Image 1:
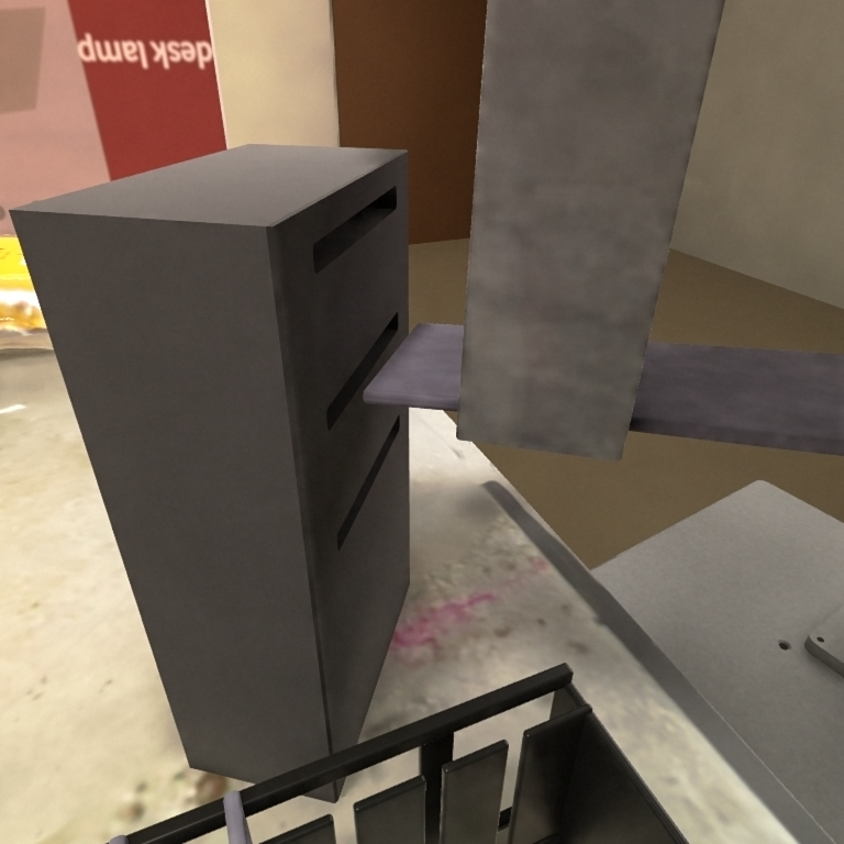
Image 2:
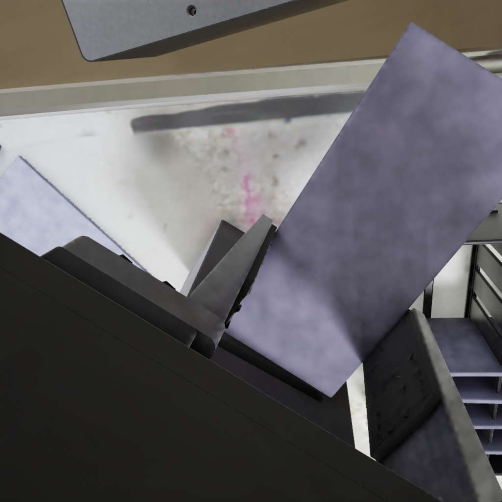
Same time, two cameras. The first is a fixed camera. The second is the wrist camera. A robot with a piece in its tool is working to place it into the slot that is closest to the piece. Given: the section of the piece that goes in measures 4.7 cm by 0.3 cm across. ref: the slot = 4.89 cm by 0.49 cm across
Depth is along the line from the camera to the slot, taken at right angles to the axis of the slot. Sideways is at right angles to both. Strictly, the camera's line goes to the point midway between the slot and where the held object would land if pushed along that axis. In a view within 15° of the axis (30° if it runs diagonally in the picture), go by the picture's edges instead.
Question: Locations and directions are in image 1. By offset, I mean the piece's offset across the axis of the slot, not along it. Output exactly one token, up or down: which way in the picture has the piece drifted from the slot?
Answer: up

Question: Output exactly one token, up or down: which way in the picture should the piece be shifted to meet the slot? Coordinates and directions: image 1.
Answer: down

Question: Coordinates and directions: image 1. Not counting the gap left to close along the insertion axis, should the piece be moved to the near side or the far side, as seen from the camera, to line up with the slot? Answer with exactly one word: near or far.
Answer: far

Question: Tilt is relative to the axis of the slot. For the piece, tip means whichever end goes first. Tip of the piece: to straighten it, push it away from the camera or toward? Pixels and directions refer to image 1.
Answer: Away
